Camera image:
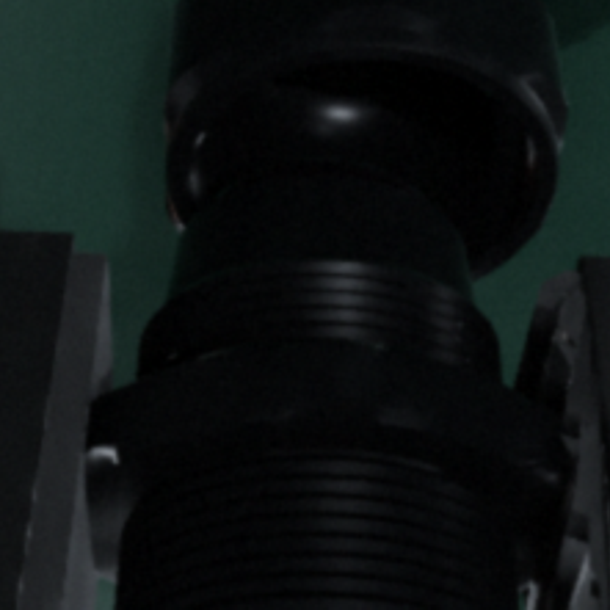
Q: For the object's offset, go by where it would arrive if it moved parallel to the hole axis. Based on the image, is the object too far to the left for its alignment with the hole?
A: Yes

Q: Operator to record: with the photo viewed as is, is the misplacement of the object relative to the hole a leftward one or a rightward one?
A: Leftward

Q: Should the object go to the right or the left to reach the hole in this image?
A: The right

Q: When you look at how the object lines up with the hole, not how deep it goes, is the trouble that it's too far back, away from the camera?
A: Yes

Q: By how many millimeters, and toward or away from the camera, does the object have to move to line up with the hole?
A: 1.5 mm toward the camera.

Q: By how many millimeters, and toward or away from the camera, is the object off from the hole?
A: 1.5 mm away from the camera.

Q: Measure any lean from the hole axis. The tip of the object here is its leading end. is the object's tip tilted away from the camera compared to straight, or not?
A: no
